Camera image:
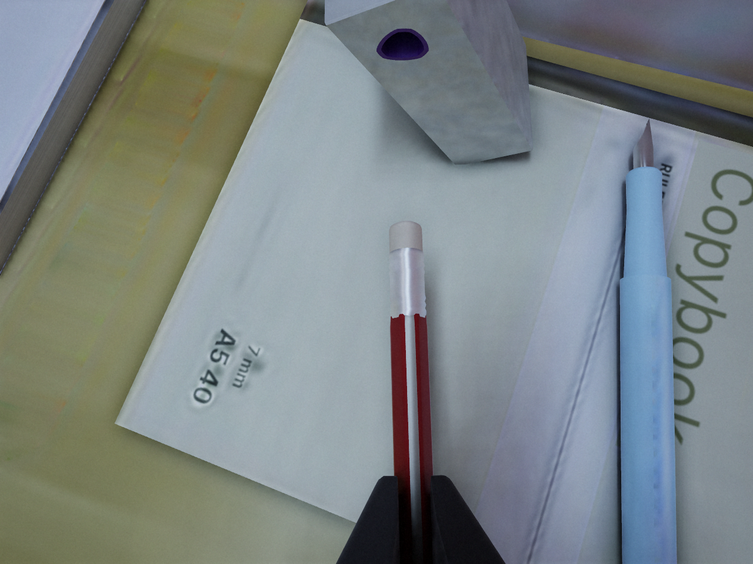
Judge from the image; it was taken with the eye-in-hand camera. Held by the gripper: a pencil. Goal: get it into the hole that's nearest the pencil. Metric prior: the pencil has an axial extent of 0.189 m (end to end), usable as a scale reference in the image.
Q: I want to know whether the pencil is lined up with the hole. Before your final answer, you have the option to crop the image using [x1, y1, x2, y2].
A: [160, 0, 600, 440]
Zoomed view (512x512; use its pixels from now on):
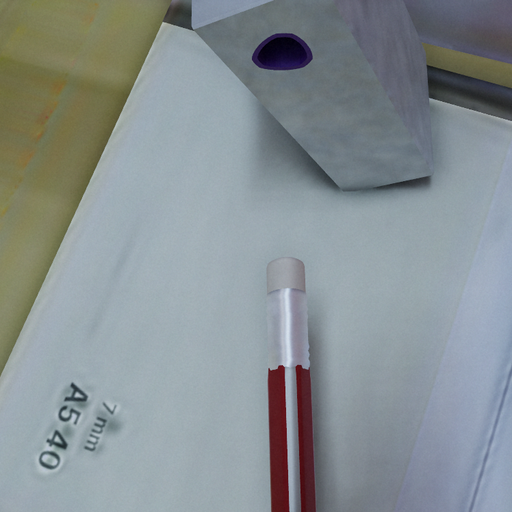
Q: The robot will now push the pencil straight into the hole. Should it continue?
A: Not yet. Shift the pencil 9 mm closer to the camera. Then push it straight in.
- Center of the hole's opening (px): (282, 53)
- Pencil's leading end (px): (285, 261)
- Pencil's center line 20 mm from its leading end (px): (289, 375)
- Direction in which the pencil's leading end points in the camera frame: [-0.02, -0.98, 0.20]
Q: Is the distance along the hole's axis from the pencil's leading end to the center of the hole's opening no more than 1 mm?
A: No
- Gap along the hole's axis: 35 mm
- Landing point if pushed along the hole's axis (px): (282, 83)
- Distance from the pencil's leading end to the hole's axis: 9 mm
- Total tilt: 2°
